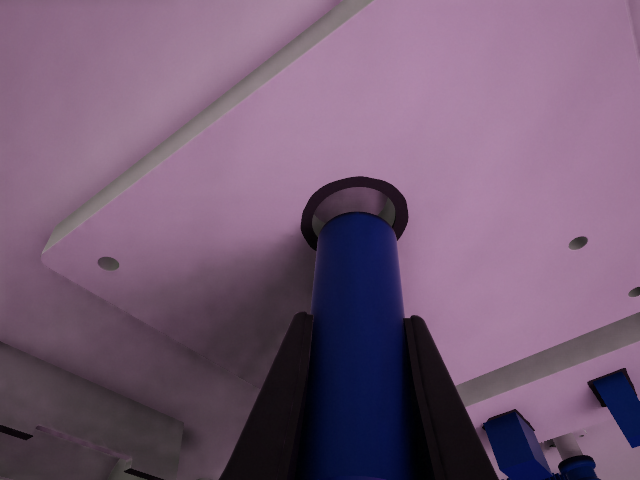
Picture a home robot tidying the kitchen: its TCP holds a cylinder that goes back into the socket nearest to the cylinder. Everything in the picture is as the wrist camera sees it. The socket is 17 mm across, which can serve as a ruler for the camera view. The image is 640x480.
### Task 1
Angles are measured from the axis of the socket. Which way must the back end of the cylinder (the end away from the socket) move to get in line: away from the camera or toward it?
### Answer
Away from the camera
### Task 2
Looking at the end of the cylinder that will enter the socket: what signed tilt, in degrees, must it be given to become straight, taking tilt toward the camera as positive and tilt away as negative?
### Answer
5°
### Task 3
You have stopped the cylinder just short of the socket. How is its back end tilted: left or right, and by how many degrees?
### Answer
Left, 8°
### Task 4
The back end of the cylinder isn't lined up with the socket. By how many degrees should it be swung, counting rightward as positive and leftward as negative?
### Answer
+8°
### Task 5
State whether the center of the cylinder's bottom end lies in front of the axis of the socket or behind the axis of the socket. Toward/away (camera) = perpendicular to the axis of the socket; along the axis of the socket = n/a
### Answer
Behind
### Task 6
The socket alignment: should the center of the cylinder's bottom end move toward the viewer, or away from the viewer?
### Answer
Toward
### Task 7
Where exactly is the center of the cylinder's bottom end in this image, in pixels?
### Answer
x=356, y=241
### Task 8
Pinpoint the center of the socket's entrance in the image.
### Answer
x=354, y=221
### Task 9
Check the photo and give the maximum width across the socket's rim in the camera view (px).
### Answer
85 px
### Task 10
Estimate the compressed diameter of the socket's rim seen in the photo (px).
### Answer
64 px
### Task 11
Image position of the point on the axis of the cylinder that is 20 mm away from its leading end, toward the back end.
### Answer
x=357, y=319
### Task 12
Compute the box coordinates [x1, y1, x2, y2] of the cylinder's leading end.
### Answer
[317, 209, 396, 270]
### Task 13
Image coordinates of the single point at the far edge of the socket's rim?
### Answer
x=360, y=250
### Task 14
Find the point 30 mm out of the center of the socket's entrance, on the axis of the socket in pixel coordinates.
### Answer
x=381, y=346
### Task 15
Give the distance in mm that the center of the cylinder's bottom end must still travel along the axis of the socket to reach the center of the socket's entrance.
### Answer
4 mm
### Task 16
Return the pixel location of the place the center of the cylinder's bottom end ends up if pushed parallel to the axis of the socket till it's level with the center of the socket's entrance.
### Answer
x=354, y=228
